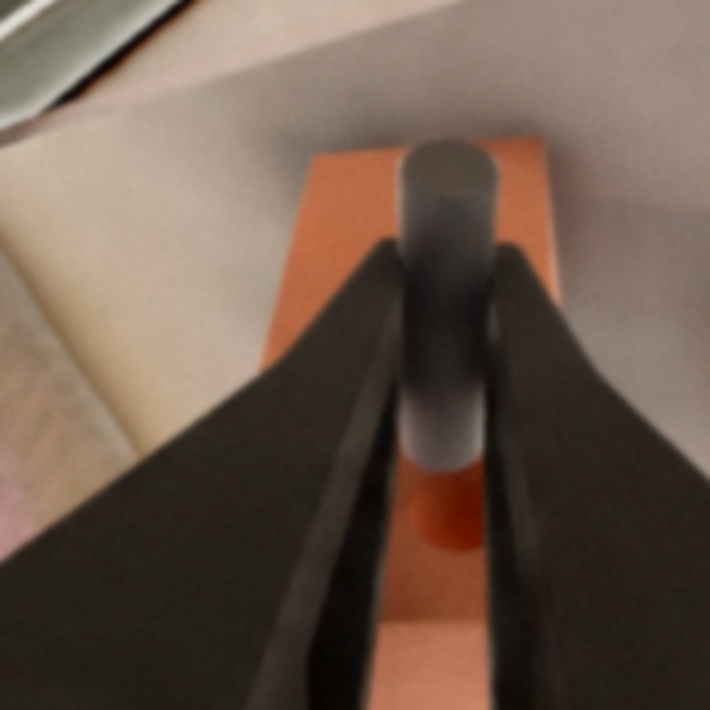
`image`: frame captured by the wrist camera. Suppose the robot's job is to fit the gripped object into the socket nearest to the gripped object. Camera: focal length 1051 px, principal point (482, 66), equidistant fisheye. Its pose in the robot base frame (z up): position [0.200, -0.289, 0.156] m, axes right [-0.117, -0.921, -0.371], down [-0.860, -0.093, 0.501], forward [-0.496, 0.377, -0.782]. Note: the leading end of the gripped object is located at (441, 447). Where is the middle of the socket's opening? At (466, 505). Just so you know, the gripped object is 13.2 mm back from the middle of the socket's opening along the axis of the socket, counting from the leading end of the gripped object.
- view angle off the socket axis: 36.8°
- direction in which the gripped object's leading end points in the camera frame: [-0.04, 0.86, 0.52]
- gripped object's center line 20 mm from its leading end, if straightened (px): (416, 337)
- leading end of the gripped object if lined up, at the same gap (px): (453, 444)
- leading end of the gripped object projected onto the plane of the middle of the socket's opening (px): (456, 508)
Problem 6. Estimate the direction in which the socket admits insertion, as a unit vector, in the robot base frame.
[-1.00, 0.00, 0.00]
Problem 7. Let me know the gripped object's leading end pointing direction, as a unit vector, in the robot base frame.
[-0.99, 0.15, 0.04]
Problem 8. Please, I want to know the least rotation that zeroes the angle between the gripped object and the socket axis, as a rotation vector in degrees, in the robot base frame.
[0, -2, 9]
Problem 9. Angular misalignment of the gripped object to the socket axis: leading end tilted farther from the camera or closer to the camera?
farther
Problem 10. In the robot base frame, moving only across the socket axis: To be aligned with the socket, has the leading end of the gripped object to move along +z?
no
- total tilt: 9.0°
